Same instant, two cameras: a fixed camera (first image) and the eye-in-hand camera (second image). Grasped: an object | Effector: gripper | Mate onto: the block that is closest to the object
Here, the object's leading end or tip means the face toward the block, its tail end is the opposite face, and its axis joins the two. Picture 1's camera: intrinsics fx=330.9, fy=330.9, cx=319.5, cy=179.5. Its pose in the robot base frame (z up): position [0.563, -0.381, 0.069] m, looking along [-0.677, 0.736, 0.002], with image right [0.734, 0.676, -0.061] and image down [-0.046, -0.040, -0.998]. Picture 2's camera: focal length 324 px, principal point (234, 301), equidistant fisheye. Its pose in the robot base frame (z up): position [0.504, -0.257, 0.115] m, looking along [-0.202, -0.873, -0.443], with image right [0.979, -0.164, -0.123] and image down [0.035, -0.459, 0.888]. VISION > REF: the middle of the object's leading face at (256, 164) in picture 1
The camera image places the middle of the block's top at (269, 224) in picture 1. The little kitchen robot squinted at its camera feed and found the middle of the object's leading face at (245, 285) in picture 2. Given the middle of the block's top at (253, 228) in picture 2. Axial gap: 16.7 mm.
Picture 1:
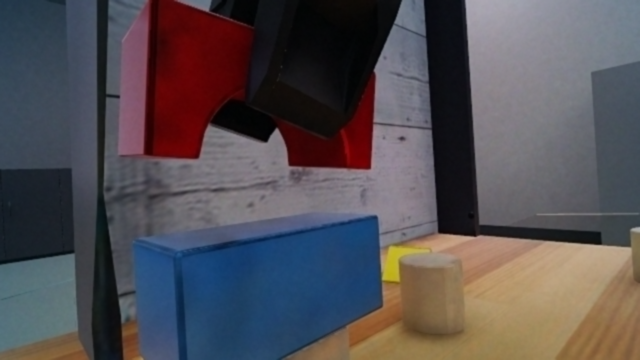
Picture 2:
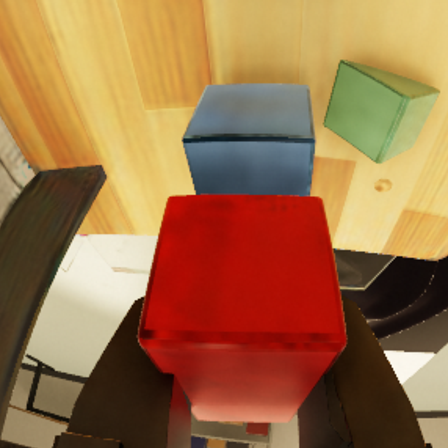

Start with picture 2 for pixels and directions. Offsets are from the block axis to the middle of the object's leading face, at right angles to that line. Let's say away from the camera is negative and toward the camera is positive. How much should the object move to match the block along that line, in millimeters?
+2.6 mm

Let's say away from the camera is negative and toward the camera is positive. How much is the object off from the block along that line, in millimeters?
-2.6 mm

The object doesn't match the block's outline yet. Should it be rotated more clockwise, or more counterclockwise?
It should be rotated more counterclockwise.

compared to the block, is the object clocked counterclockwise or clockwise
clockwise

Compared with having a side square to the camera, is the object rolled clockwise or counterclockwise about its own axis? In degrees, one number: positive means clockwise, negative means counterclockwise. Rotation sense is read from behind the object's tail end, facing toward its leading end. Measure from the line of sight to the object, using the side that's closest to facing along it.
-0.7

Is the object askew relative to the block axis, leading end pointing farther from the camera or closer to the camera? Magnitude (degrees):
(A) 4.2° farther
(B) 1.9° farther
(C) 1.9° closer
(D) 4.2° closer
A

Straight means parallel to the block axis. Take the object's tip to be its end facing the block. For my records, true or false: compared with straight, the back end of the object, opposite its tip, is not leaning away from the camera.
True
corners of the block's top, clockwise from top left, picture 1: (130, 238), (315, 211), (380, 214), (174, 252)
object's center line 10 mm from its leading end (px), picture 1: (258, 126)
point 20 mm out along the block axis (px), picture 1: (265, 151)
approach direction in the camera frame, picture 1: [0.06, 1.00, 0.00]
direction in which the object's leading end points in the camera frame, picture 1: [-0.05, 1.00, 0.02]
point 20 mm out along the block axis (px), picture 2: (246, 292)
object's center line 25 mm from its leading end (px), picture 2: (243, 381)
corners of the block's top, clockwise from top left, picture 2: (177, 137), (317, 138), (298, 286), (217, 281)
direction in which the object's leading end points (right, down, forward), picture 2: [0.04, -0.86, 0.51]
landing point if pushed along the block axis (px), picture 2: (251, 234)
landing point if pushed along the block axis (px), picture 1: (260, 226)

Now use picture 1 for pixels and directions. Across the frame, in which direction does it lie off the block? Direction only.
left

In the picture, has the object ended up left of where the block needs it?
Yes
